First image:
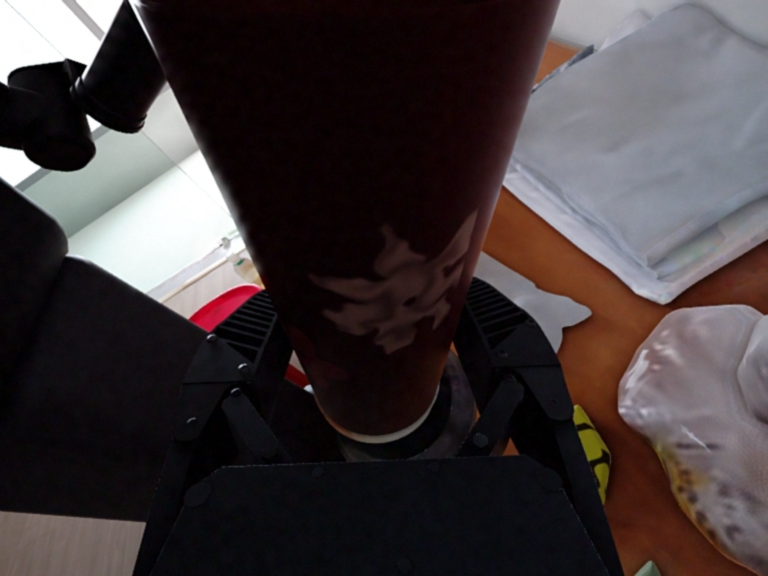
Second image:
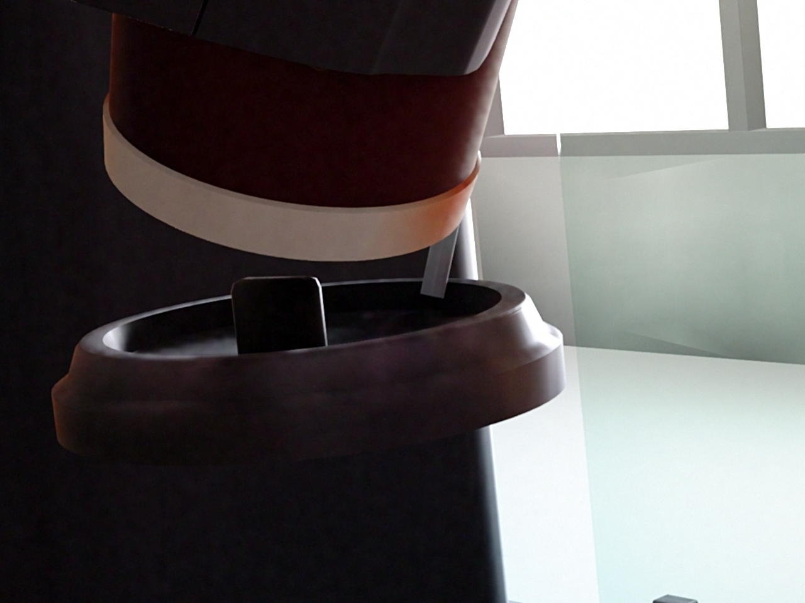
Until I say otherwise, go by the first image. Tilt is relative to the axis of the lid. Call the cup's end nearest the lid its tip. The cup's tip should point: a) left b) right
b
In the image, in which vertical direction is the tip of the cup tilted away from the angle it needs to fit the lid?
Down
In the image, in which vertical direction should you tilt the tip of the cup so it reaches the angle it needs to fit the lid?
Up
